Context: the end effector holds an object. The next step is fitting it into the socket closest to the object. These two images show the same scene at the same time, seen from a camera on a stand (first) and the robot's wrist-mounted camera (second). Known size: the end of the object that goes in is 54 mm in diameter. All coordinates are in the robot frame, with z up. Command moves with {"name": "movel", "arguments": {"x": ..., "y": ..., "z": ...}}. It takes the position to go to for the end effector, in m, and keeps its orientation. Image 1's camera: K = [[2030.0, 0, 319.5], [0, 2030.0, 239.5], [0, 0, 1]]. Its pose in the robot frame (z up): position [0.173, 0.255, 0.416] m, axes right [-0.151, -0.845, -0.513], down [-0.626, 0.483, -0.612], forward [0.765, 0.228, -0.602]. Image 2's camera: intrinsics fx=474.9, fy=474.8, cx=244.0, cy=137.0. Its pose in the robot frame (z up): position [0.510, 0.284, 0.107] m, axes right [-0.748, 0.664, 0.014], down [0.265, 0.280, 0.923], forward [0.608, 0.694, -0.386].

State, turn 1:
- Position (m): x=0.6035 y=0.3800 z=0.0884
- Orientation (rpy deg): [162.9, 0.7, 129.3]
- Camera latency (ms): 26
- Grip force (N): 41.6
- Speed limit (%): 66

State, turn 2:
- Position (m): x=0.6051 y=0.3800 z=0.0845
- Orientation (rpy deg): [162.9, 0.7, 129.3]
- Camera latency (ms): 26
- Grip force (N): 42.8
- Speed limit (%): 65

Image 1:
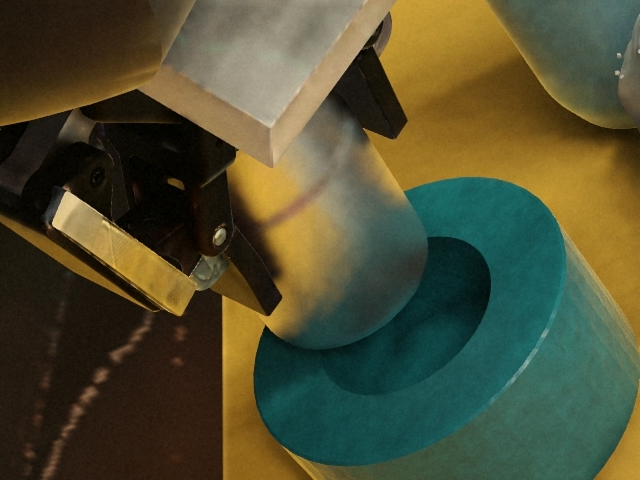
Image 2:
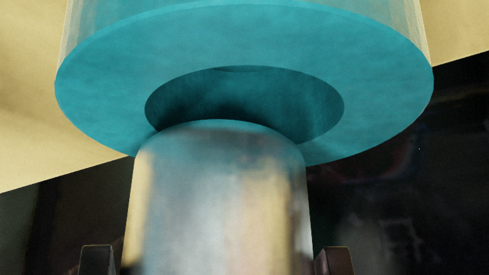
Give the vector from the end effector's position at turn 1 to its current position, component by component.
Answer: x=0.0016 y=0.0000 z=-0.0039
